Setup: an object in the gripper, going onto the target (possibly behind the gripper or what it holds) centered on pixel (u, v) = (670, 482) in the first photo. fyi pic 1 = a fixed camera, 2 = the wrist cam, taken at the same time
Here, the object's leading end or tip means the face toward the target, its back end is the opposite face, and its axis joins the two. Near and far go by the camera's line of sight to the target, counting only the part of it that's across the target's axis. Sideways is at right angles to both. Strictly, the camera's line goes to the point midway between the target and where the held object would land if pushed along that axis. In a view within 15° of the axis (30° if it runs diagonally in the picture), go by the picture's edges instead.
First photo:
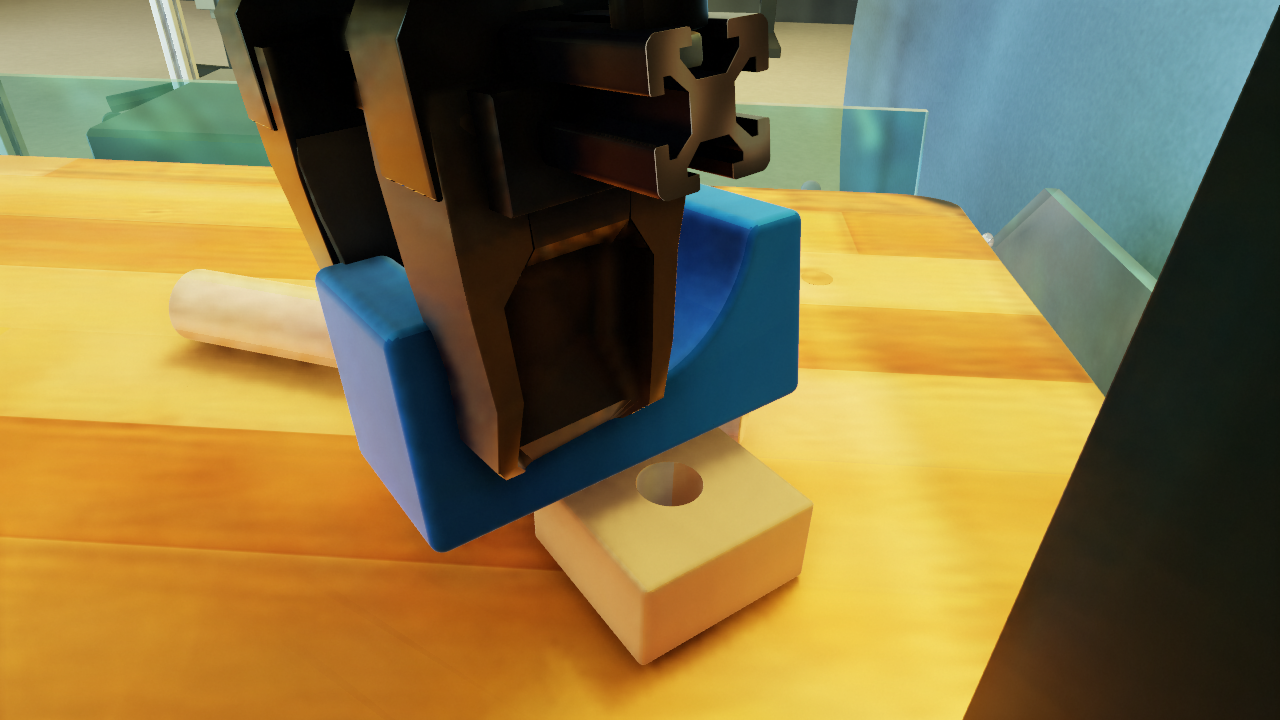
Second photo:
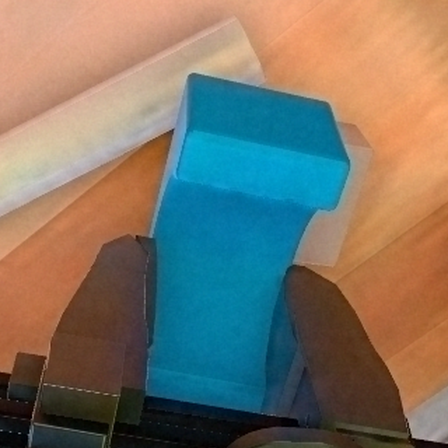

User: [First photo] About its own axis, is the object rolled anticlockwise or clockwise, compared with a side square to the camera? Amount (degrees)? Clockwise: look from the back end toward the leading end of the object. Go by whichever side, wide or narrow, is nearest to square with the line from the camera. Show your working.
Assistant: Across its leading end, its midline runs from [394, 504] to [739, 360]
Square to the camera, that would run from [384, 449] to [783, 400]
So it's rolled about 28° anticlockwise
Answer: 28 degrees anticlockwise
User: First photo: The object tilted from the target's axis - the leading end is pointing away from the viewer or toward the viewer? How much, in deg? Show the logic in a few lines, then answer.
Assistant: If it were straight, the object would be seen about 53° from end-on
It's seen about 59° from end-on
Its back end leans 59 - 53 = 6° away from the viewer, so its leading end points toward the viewer
Answer: 6 degrees toward
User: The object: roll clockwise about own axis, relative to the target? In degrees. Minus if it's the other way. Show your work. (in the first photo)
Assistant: Across its leading end, its midline runs from [394, 504] to [739, 360]
Matched to the target, that would run from [396, 506] to [737, 360]
So it's rolled about 1° clockwise
Answer: 1
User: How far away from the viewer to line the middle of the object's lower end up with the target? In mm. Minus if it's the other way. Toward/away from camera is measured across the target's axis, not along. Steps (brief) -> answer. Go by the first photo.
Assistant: The first photo: leading end at [587, 424], target at [670, 482]
The second photo: leading end at [223, 217], target at [292, 200]
Let g be the gap along the axis, d the offset away from the first photo's camera, and s the offset to the right in the first photo
s ≈ -12.2 mm
In the first photo it looks 7.9 mm out along the axis: 0.76 g + 0.65 d + 0.05 s = 7.9
In the second photo it looks -3.2 mm out along the axis: 0.5 g - 0.83 d - 0.24 s = -3.2
Solving: g = 3.2 mm, d = 9.3 mm
Answer: -9.3
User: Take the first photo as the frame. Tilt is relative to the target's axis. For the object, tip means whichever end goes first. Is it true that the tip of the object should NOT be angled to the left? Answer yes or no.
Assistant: no
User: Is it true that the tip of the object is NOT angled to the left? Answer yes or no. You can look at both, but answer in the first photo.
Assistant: yes
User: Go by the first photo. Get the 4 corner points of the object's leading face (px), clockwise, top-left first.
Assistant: [360, 457], [686, 333], [801, 392], [437, 562]
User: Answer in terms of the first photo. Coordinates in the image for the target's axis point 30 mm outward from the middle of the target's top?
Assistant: [681, 296]
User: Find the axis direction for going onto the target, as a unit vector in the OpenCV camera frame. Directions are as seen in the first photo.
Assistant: [-0.02, 0.85, 0.53]
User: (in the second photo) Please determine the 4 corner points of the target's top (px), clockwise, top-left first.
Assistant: [242, 126], [376, 147], [336, 268], [211, 252]
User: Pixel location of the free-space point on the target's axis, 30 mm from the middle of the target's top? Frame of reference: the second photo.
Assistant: [327, 274]
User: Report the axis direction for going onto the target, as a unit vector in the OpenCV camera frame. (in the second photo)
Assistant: [-0.12, -0.47, 0.87]
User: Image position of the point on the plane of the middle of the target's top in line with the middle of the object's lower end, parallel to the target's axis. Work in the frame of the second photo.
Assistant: [221, 210]
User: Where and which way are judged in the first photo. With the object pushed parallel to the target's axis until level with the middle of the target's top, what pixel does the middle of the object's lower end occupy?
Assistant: [588, 440]
